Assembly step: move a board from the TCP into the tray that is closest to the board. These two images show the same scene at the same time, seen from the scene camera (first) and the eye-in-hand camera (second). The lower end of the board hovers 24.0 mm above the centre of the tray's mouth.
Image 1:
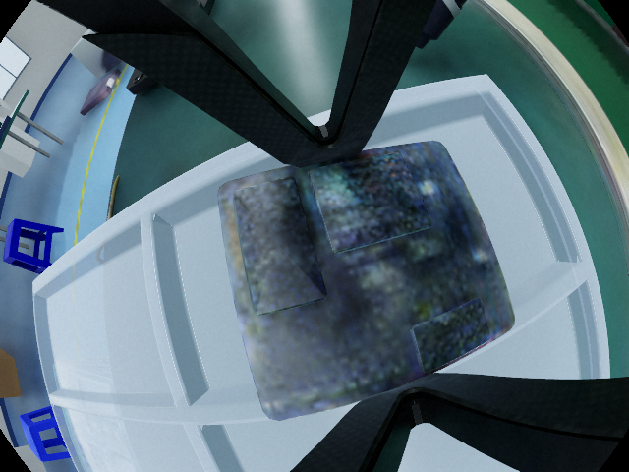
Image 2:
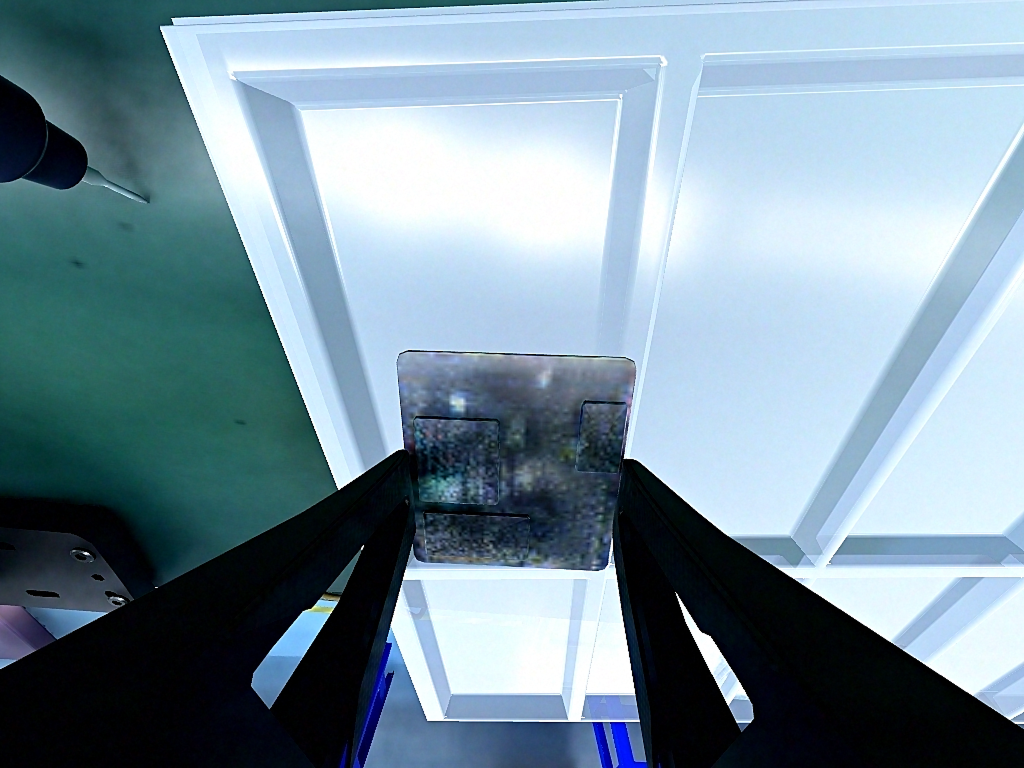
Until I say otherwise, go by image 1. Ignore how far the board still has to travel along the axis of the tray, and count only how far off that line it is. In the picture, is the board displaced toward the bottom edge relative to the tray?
Yes
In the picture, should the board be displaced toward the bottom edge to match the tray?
No
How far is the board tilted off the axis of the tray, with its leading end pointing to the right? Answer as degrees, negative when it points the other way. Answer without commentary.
-10
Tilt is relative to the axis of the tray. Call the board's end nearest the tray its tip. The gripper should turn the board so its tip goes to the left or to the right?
So the tip goes to the right.
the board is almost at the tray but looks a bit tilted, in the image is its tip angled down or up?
its tip is angled down.
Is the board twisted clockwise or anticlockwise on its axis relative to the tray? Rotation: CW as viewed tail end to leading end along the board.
clockwise
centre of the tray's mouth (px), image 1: (365, 236)
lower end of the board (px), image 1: (377, 260)
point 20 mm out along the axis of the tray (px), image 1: (366, 217)
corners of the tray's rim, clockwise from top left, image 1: (149, 213), (490, 90), (582, 261), (188, 408)
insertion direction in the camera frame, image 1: [0.17, 0.24, 0.96]
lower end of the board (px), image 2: (512, 470)
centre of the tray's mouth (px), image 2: (477, 413)
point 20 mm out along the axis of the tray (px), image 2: (471, 455)
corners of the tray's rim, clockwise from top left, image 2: (233, 77), (663, 61), (590, 569), (394, 570)
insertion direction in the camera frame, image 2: [0.01, -0.52, 0.85]
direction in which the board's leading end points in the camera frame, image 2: [0.04, -0.34, 0.94]
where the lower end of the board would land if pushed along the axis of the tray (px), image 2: (513, 417)
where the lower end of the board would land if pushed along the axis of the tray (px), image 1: (372, 271)
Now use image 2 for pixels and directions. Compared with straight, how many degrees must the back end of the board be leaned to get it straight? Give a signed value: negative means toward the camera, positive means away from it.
+11°
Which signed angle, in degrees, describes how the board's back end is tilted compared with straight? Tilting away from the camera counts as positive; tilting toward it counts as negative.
-11°
